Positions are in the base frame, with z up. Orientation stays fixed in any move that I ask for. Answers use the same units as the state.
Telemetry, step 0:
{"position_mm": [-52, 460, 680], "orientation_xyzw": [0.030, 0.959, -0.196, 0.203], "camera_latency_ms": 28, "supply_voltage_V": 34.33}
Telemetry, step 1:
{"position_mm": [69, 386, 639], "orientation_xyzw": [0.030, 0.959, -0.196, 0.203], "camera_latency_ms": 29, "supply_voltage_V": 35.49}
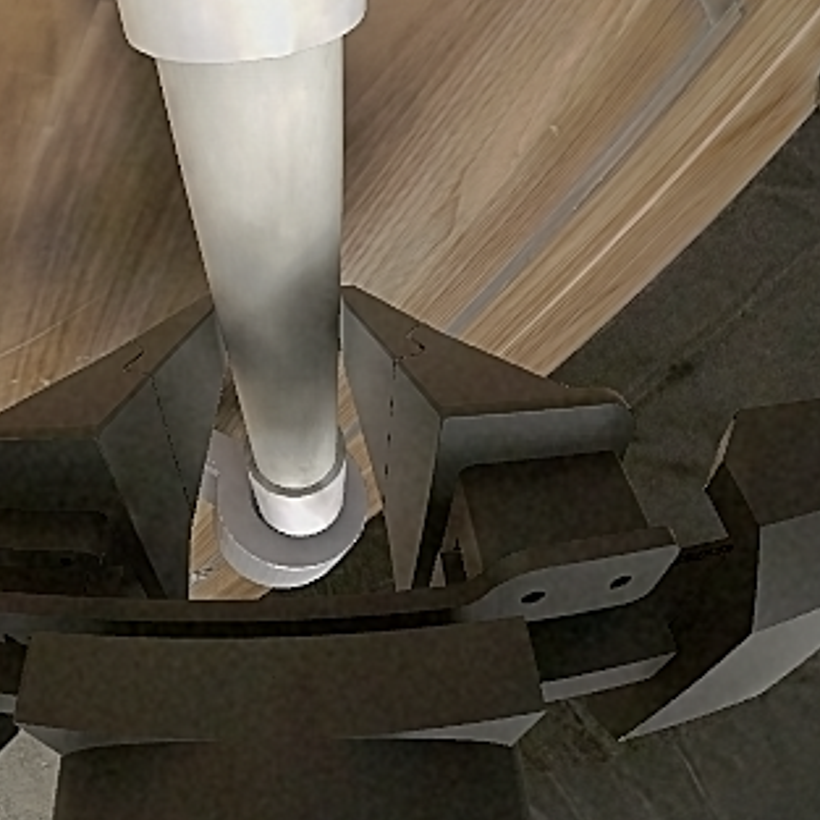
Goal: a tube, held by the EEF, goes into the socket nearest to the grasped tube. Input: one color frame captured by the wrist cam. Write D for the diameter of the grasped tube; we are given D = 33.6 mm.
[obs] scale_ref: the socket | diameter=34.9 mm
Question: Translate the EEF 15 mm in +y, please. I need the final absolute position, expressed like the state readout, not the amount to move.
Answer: [69, 401, 639]
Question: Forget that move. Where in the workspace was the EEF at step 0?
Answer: [-52, 460, 680]
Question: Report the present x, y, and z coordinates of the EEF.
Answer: [69, 386, 639]
